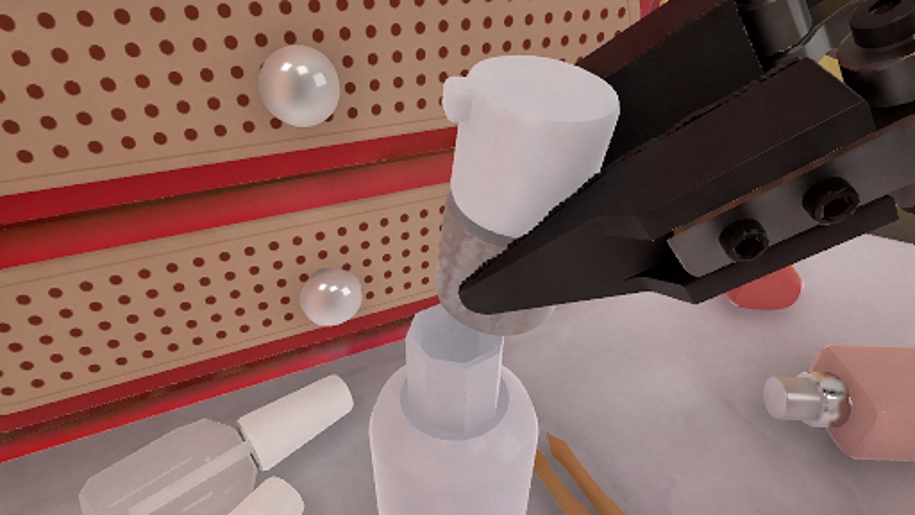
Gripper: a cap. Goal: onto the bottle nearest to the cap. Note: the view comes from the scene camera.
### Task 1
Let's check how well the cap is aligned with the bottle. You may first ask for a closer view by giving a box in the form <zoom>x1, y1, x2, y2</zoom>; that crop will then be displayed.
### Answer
<zoom>270, 0, 760, 490</zoom>
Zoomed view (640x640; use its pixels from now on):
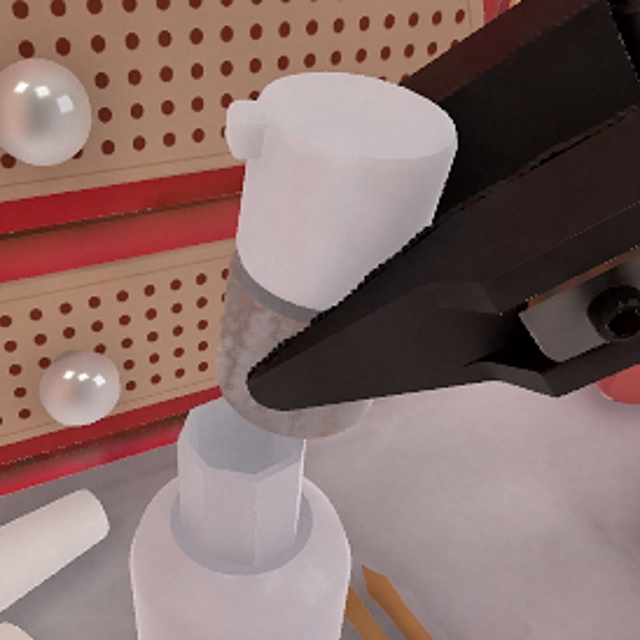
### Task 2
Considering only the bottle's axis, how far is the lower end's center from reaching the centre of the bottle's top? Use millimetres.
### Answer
5 mm
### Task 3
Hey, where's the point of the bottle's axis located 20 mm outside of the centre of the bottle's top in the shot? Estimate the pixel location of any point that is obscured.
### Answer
(245, 325)
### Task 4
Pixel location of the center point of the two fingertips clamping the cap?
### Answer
(252, 337)
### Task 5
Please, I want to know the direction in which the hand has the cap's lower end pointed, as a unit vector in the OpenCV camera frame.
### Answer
[-0.12, 0.74, 0.66]
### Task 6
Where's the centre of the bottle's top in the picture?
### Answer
(243, 434)
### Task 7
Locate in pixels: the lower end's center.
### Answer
(294, 380)
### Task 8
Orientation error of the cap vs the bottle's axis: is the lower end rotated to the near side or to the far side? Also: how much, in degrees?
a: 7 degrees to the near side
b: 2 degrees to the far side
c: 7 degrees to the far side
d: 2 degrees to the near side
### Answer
c
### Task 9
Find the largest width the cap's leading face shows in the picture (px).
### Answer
159
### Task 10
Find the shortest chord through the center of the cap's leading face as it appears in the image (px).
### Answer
110
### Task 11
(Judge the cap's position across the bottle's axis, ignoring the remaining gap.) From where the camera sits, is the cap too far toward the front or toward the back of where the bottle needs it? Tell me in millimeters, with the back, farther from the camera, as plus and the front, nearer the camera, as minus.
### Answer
+7 mm
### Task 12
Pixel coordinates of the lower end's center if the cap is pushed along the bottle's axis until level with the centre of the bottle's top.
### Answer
(292, 405)
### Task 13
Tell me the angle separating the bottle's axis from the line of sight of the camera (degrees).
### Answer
48
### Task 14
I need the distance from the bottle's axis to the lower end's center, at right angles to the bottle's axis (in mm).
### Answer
11
